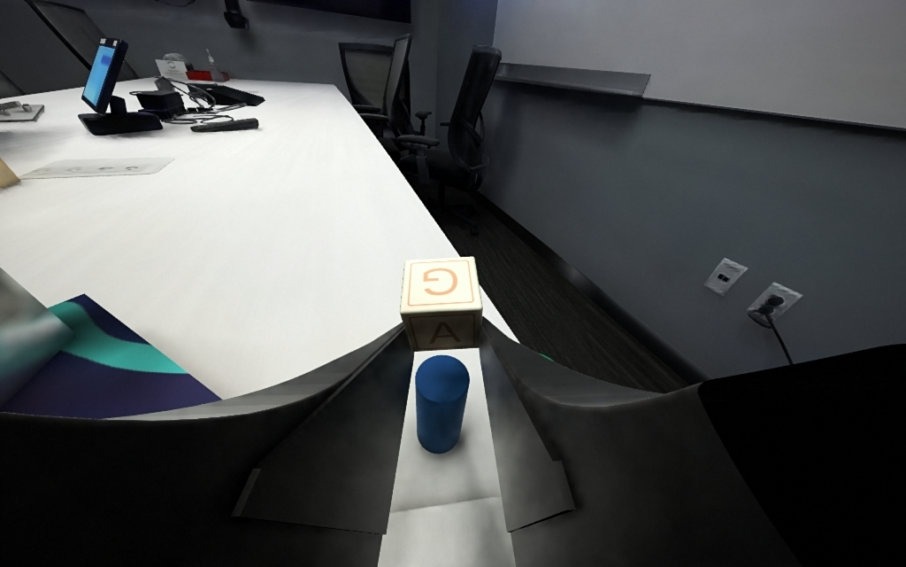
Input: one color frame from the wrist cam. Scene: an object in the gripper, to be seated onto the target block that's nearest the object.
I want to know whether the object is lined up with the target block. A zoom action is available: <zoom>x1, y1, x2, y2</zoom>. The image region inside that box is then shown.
<zoom>310, 260, 520, 470</zoom>
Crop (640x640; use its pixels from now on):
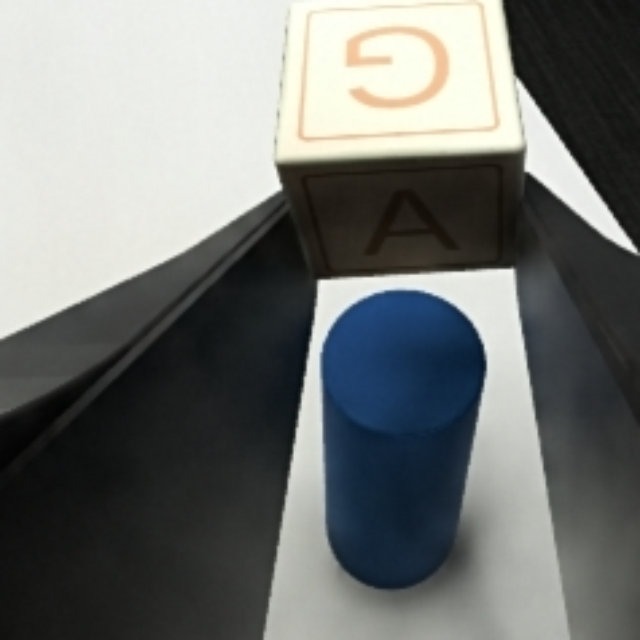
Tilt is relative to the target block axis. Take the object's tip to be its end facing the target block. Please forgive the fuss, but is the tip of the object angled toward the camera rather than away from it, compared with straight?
No
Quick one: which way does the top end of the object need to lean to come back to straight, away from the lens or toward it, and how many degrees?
Away from the lens, 10°
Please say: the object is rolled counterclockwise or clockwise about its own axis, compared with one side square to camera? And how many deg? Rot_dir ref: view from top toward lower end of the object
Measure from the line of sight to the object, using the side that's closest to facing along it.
1° clockwise
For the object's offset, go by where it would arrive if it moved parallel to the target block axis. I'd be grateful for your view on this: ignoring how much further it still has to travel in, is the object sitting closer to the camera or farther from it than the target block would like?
farther
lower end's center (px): [412, 195]
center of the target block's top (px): [404, 355]
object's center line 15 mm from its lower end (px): [407, 135]
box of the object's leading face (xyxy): [309, 119, 521, 284]
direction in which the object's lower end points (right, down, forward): [0.02, 0.67, 0.74]
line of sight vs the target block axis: 33°
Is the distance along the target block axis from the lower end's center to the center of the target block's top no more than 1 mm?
no
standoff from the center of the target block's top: 33 mm
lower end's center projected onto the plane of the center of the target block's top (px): [403, 325]
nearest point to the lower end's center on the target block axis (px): [413, 226]
